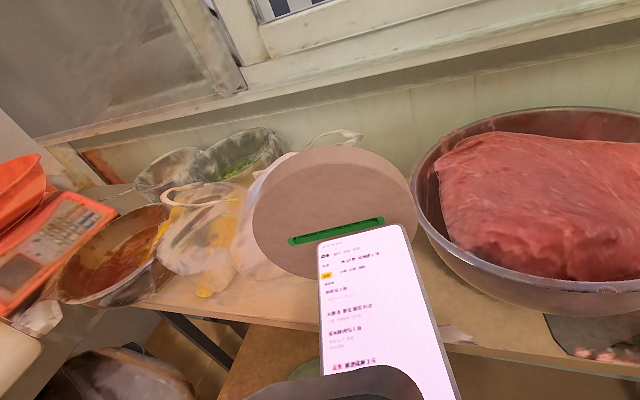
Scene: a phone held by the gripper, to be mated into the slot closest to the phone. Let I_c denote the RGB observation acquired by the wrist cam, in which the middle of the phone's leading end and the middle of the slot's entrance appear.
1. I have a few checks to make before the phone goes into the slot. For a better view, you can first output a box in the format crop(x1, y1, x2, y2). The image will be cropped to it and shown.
crop(220, 140, 480, 400)
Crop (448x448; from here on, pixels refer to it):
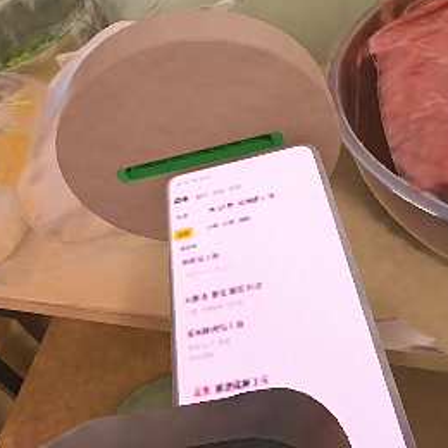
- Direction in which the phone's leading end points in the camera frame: [-0.04, -0.65, 0.76]
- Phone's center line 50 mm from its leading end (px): [254, 248]
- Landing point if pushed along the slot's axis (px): [237, 153]
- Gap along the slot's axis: 6 mm
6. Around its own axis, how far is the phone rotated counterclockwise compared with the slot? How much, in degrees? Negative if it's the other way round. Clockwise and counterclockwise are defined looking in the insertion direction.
0
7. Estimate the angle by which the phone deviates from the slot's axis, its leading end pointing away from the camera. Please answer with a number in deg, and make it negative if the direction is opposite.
-2
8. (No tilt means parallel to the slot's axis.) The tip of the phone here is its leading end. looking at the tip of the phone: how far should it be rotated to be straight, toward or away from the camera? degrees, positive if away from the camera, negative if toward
+2°
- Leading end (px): [239, 162]
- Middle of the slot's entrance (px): [197, 157]
